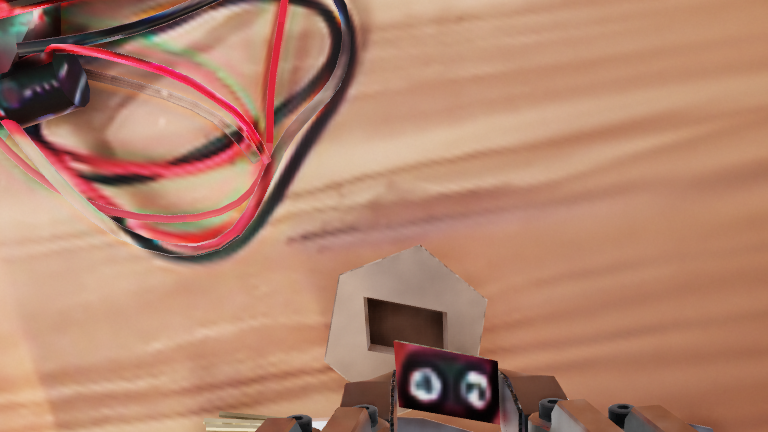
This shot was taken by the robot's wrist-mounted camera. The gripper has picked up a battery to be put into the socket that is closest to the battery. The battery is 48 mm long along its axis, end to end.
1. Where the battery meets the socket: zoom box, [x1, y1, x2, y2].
[330, 182, 580, 432]
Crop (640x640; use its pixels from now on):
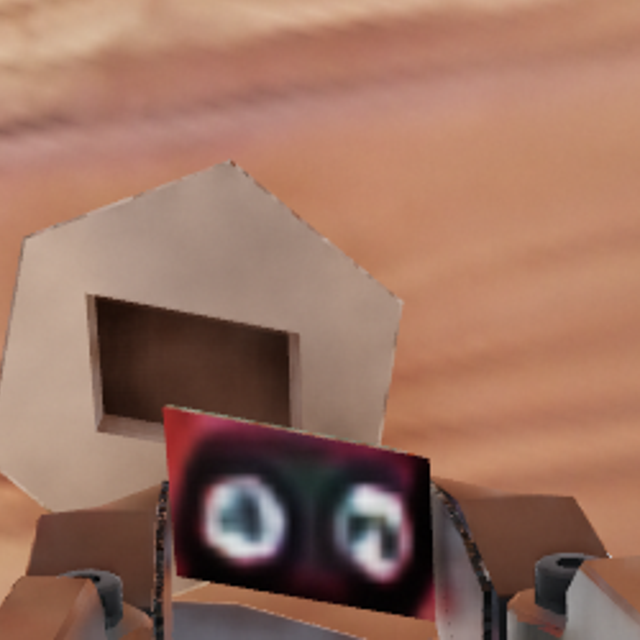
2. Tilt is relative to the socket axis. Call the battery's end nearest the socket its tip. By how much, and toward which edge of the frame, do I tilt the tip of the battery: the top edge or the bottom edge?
4° toward the top edge
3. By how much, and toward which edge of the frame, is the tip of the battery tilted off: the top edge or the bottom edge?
4° toward the bottom edge
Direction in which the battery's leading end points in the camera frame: [0.03, 0.14, 0.99]
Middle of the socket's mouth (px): [194, 380]
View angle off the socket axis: 4°
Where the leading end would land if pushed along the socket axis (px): [276, 483]
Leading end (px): [280, 492]
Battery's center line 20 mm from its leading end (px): [287, 501]
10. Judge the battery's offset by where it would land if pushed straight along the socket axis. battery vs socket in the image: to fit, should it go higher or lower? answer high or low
high
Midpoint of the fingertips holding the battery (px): [291, 499]
